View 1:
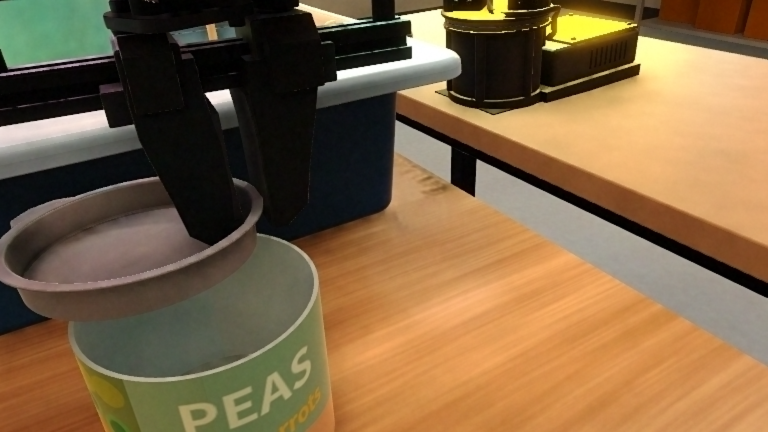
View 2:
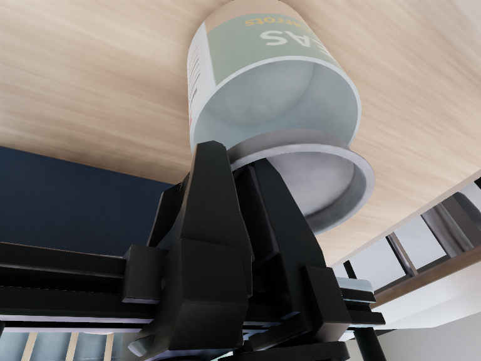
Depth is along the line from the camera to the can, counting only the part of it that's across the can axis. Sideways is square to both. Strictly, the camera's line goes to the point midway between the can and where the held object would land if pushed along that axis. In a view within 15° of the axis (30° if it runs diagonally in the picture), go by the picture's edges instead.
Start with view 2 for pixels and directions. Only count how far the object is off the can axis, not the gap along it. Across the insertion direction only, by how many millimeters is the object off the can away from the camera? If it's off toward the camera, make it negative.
+16.3 mm

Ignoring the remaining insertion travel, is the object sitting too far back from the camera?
Yes.

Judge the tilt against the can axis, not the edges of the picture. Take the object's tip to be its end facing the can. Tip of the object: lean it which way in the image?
Left

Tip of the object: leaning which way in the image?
Right

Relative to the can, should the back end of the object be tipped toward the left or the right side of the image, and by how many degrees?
Toward the right side, 3 degrees

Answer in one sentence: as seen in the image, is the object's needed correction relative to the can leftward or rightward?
Its needed correction is rightward.

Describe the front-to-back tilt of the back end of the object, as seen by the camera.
Leaning away from the camera

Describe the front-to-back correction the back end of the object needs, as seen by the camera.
Leaning toward the camera
